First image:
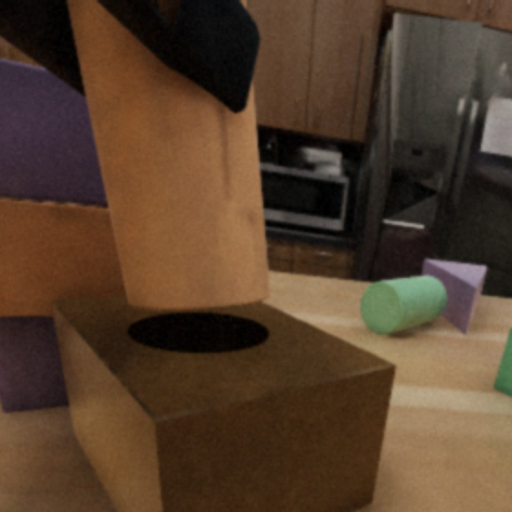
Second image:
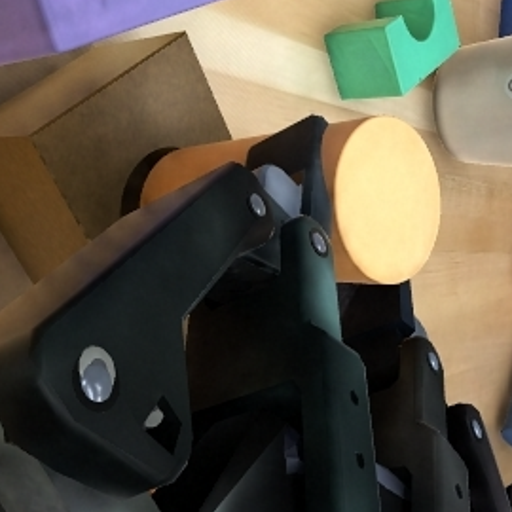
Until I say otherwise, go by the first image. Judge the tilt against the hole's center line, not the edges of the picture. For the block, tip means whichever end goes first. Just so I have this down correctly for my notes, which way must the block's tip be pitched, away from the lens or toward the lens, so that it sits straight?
Away
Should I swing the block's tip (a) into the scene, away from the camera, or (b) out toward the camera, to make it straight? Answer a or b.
a
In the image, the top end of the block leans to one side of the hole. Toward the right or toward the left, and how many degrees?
Toward the left, 6°
